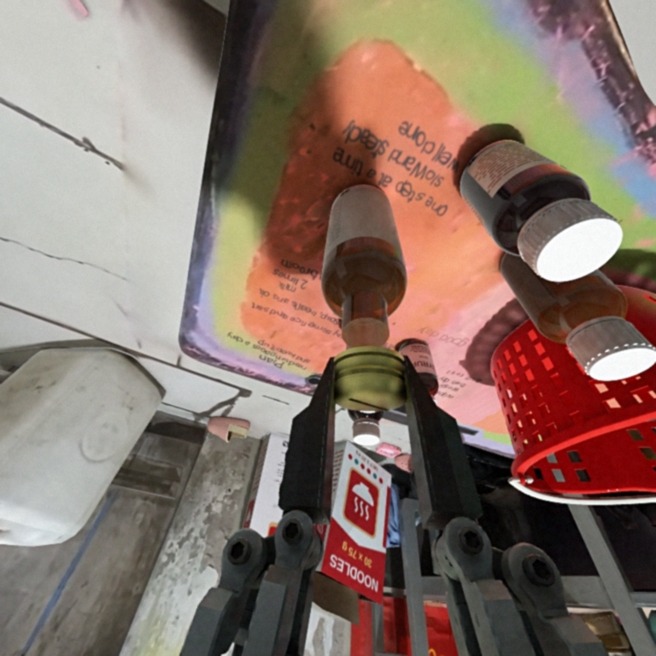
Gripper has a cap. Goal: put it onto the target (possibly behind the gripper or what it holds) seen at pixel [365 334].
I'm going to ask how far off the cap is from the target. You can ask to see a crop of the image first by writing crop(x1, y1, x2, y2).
crop(300, 260, 450, 410)
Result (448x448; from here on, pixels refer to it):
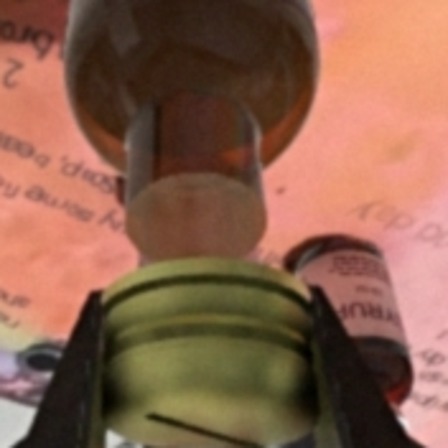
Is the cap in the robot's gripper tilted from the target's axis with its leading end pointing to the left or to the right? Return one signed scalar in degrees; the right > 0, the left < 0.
0.5
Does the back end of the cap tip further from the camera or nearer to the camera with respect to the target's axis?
further
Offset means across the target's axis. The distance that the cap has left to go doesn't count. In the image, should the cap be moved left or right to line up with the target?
Left
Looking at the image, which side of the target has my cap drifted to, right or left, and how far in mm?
Right, 0.8 mm
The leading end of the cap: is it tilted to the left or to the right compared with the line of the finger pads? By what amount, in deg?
right, 0.5°
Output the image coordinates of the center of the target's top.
(195, 224)
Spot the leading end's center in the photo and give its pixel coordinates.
(204, 301)
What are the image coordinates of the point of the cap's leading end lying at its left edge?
(101, 302)
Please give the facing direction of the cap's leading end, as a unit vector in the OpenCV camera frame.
[0.04, -0.86, 0.51]
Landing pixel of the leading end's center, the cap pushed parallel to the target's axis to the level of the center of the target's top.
(201, 230)
